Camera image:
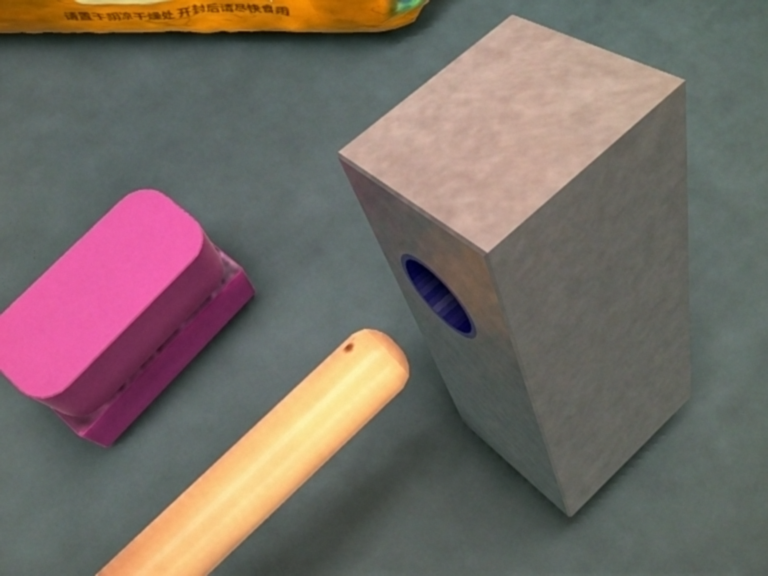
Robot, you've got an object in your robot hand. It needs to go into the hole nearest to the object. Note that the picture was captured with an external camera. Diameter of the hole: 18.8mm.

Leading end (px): (395, 344)
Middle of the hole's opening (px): (437, 296)
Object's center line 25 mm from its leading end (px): (305, 429)
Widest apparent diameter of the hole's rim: 96 px
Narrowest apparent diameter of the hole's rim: 25 px
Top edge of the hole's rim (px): (406, 260)
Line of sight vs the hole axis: 75 degrees
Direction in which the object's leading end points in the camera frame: [0.73, -0.68, 0.09]
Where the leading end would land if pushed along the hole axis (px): (434, 309)
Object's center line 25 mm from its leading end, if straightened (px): (302, 426)
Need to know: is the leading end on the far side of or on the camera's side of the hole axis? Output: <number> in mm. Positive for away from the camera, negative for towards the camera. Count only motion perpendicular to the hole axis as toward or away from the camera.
8.9
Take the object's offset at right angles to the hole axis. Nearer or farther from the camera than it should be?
farther
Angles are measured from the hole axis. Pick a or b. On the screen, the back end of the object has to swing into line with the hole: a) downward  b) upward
b
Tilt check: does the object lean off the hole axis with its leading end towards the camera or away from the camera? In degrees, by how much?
Towards, 7 degrees
